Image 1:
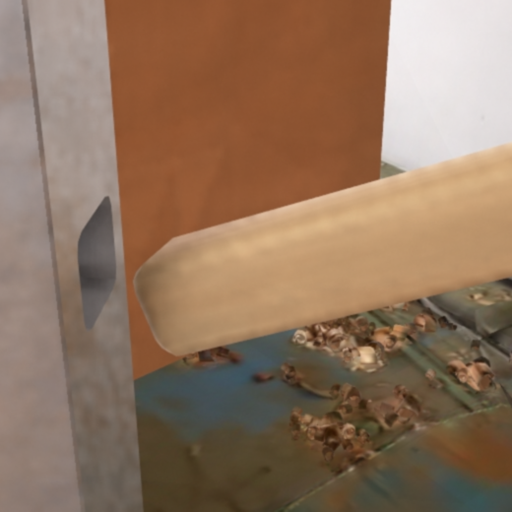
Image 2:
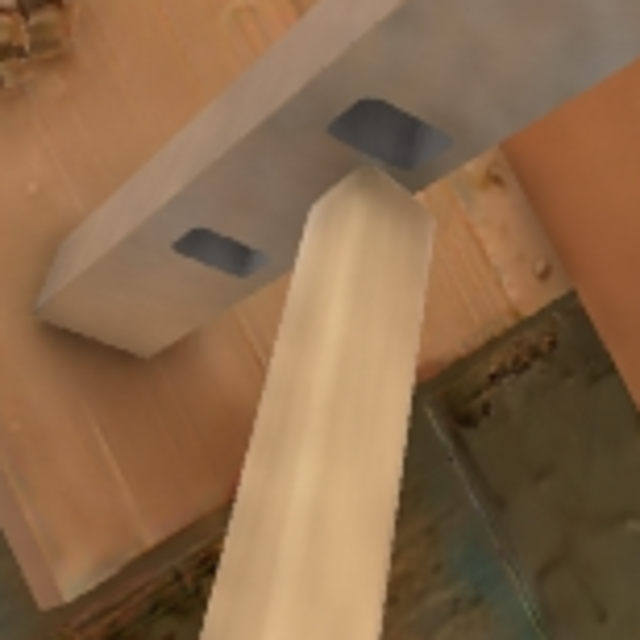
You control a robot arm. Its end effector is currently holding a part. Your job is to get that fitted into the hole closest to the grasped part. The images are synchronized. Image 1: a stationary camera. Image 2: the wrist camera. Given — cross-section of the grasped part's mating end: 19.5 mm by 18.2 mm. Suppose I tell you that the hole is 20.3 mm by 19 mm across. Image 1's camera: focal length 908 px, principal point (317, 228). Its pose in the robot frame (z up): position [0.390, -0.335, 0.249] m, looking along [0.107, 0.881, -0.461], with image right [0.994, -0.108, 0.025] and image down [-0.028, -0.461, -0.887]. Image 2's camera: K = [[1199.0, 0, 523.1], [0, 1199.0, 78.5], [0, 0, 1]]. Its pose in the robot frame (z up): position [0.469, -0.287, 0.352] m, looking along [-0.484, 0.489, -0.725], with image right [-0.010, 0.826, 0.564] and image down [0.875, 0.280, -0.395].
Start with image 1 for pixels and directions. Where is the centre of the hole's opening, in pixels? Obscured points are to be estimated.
(98, 262)
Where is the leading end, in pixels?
(163, 298)
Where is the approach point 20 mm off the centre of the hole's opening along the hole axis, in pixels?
(211, 268)
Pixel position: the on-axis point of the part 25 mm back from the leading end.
(285, 266)
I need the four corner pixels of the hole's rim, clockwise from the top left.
(110, 189), (117, 281), (85, 339), (75, 239)
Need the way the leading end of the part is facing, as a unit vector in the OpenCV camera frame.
[-0.91, 0.25, 0.33]
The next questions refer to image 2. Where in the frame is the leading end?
(373, 207)
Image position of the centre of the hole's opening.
(389, 135)
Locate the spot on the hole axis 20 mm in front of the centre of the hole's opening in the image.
(365, 229)
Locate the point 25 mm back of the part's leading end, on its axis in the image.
(356, 297)
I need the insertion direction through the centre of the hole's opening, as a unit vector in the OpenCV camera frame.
[0.15, -0.81, 0.56]
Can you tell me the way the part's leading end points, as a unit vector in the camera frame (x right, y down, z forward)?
[0.01, -0.53, 0.85]
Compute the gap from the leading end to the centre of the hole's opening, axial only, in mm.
10.0
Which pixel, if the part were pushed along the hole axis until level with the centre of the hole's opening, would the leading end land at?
(385, 162)
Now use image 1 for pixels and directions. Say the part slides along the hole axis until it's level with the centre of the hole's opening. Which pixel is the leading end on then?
(109, 295)
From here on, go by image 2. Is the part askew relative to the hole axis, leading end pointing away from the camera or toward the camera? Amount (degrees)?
24° away
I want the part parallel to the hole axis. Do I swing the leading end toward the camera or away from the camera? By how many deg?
24° toward
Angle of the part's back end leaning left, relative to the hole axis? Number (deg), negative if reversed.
-2
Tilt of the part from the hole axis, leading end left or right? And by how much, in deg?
2° left
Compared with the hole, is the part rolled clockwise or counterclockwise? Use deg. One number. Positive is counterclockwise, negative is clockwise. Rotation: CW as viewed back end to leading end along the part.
-8
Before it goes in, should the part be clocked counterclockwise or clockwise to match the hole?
counterclockwise
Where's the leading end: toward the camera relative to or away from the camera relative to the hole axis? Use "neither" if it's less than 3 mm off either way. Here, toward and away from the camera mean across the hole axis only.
away
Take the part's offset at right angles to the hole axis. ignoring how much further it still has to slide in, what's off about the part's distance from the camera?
it's too far
